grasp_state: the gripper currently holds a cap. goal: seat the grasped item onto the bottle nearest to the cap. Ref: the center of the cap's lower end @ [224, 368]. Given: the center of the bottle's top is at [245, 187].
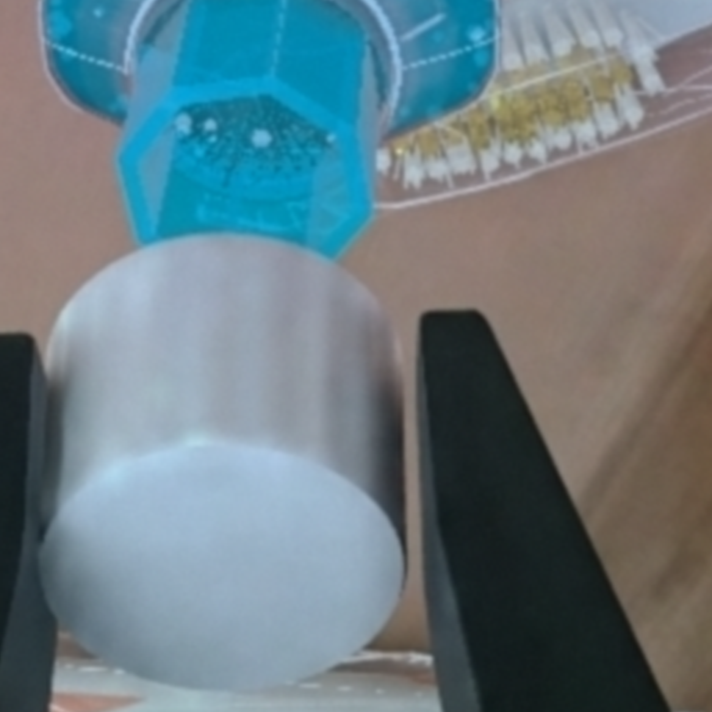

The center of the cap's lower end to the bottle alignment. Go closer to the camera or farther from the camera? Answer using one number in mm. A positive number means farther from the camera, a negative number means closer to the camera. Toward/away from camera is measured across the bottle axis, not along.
-5
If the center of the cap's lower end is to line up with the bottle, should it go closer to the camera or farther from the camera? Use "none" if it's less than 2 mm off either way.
closer
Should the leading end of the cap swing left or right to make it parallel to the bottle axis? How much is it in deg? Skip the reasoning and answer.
5.4 deg right
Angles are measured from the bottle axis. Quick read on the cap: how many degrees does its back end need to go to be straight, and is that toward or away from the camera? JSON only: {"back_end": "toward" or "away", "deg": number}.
{"back_end": "toward", "deg": 5.6}
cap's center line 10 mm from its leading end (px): [223, 478]
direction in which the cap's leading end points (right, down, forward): [0.00, -0.67, 0.74]
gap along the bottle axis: 15 mm
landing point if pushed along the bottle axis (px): [244, 243]
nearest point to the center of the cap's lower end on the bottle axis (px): [225, 309]
